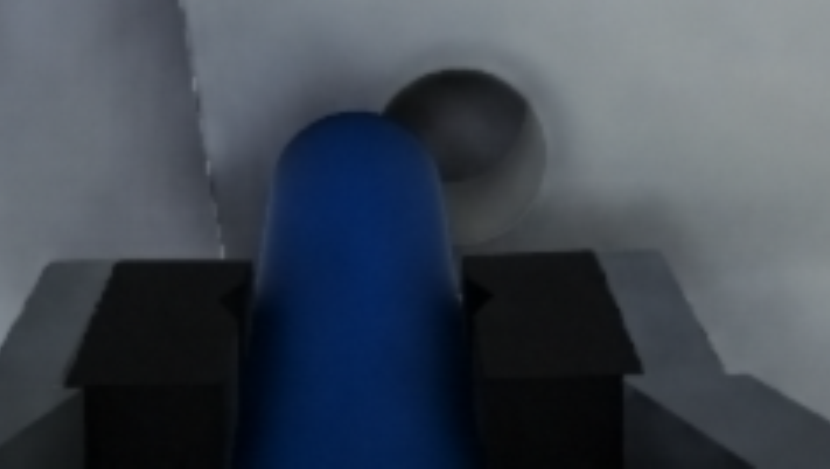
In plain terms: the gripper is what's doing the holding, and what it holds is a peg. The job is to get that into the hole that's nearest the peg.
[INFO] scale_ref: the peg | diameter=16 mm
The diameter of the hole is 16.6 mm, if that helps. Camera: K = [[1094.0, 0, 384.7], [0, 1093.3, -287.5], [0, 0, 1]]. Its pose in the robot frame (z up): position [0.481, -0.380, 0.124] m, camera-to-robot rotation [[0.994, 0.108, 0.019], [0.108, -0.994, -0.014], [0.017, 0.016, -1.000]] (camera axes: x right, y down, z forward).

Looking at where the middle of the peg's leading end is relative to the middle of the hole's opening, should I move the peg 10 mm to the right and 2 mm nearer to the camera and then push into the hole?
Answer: No. Swing the peg's back end 4 degrees nearer to the camera, pivoting on its leading end. Then make that move, and guide it straight in.

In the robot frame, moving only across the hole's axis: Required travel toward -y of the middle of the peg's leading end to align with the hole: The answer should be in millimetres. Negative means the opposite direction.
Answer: -4

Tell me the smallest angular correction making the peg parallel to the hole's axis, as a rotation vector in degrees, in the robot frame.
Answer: [-4, -1, 0]

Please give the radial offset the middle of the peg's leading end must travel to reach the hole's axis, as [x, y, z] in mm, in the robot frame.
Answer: [9.5, 3.6, 0.0]
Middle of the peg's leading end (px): (355, 190)
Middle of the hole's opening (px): (458, 157)
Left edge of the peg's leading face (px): (271, 198)
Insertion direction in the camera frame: [-0.02, -0.02, 1.00]
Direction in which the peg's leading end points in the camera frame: [-0.03, -0.08, 1.00]
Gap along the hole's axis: 1 mm
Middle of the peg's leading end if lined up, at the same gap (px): (459, 163)
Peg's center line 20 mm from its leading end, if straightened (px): (353, 309)
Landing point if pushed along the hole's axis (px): (355, 184)
